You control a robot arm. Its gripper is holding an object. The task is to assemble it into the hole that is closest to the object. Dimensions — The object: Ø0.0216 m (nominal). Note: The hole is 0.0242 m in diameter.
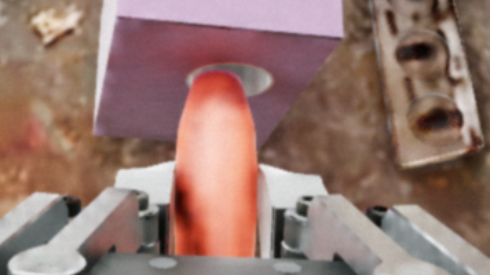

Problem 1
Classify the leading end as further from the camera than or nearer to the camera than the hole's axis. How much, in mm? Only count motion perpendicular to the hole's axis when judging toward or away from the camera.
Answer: nearer, 13 mm
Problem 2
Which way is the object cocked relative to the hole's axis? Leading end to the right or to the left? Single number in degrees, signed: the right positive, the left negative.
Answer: 0.0
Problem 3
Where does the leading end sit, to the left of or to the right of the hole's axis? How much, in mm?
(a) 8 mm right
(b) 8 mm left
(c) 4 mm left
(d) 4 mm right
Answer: c
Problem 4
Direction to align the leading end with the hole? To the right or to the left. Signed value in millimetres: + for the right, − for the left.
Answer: +4
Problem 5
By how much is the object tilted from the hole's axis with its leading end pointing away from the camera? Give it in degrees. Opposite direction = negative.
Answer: +8.8
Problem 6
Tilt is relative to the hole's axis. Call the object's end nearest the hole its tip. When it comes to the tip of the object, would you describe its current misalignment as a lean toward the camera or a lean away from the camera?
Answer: Away
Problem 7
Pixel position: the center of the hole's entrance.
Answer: (229, 81)
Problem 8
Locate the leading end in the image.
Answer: (217, 82)
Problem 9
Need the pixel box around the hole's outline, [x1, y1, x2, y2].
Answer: [188, 64, 271, 97]
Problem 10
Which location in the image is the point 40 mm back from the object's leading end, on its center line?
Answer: (215, 212)
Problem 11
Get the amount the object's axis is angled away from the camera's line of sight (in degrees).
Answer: 57.7°
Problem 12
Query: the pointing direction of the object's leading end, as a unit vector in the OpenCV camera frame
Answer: [0.05, -0.85, 0.52]
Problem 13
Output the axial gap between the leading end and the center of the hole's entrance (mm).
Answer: 6 mm
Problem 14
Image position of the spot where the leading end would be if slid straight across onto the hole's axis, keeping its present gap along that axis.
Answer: (229, 99)
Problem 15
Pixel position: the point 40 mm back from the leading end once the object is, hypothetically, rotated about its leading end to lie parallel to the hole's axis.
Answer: (215, 220)
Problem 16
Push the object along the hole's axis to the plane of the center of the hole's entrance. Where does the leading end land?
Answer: (217, 63)
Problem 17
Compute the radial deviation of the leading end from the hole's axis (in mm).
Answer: 13 mm
